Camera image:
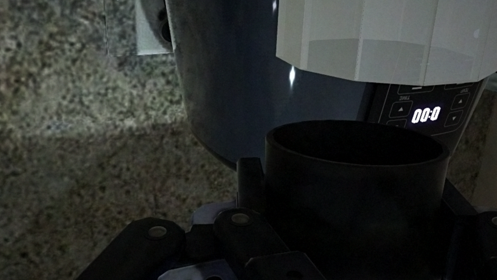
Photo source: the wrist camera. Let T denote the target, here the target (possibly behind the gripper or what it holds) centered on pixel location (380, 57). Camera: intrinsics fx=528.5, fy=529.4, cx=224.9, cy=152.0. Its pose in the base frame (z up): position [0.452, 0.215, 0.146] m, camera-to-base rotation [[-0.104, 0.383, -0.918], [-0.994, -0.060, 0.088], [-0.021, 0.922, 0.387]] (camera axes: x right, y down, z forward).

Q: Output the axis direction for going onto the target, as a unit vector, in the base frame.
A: [0.00, 0.00, -1.00]

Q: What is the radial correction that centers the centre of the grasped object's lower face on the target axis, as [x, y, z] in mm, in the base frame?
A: [25.3, 1.2, 0.0]

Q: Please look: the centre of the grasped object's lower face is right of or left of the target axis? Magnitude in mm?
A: 3.2 mm left

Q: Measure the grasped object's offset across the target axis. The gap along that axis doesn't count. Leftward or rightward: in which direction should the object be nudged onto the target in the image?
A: Rightward

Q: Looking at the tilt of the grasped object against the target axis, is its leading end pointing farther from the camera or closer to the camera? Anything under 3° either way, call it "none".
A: Farther

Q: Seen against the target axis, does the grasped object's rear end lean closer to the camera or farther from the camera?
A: Closer

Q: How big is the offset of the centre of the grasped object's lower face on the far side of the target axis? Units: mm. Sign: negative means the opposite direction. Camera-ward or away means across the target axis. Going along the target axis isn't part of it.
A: 25.2

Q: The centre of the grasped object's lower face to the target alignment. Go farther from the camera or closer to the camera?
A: Closer

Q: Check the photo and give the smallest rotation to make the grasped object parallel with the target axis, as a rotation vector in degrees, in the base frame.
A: [-1, -6, 0]

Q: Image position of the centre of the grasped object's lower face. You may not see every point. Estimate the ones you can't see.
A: (355,138)

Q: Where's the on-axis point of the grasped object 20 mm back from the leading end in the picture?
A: (348,209)

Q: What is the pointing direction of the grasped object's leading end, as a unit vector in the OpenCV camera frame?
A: [0.02, -0.96, -0.29]

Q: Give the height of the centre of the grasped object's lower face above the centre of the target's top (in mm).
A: 27.0

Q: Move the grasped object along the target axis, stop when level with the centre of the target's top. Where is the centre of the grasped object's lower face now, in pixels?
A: (368,34)

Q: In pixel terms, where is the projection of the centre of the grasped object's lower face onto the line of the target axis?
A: (363,180)
